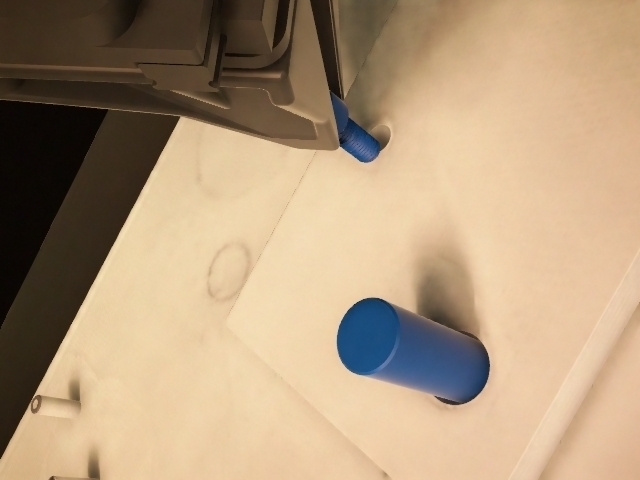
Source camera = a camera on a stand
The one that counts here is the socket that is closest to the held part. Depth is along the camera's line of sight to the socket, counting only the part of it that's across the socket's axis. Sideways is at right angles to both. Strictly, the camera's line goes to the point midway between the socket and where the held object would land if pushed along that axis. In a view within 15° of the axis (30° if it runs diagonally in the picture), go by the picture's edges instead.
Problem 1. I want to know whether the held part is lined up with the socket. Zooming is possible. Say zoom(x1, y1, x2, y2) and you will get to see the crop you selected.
zoom(320, 90, 430, 200)
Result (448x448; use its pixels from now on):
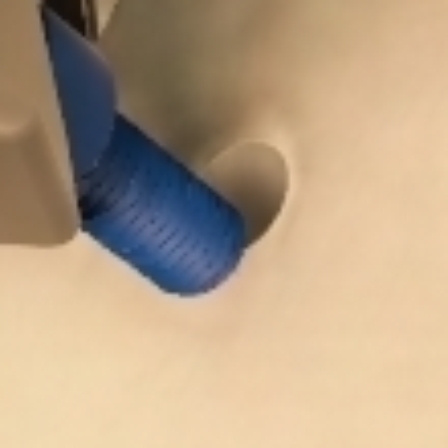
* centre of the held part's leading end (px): (198, 248)
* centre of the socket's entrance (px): (235, 197)
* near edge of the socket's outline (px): (271, 222)
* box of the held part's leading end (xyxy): [152, 198, 246, 299]
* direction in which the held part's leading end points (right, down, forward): [0.58, 0.30, 0.75]
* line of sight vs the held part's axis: 42°
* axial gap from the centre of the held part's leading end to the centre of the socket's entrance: 1.6 mm
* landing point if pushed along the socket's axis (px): (211, 257)
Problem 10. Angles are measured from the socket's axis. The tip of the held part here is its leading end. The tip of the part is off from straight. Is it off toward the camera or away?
away
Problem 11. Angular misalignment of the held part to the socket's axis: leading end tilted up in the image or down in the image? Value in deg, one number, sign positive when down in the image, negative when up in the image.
2
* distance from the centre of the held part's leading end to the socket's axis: 4.8 mm
